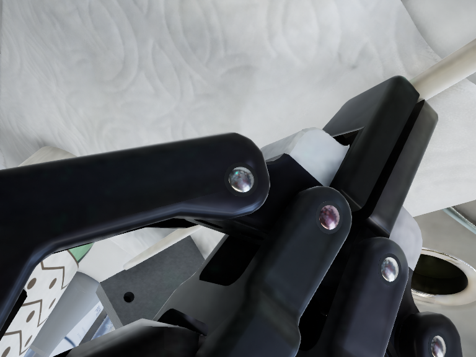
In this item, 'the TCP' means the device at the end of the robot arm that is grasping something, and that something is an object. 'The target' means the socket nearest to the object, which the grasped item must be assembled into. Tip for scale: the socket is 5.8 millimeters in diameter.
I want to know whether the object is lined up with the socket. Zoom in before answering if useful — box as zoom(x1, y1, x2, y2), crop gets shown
zoom(70, 230, 170, 330)
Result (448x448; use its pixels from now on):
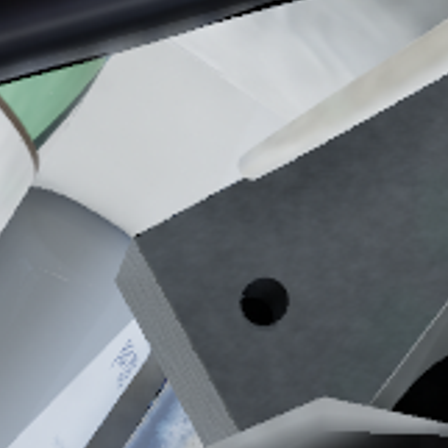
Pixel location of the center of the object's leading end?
[249, 166]
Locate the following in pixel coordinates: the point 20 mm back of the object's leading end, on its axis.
[315, 126]
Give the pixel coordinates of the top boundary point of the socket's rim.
[267, 277]
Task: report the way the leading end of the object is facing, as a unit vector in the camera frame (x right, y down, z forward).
[-0.58, 0.39, 0.71]
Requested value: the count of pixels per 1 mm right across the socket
8.3
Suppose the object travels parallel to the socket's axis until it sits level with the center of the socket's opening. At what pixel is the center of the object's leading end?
[245, 174]
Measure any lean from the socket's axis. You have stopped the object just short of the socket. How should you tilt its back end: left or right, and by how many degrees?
Left, 14°
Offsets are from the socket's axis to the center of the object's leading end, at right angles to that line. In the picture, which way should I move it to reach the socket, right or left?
right
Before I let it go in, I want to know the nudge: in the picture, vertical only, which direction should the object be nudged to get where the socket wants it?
Down
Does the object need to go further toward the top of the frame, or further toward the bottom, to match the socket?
Further toward the bottom
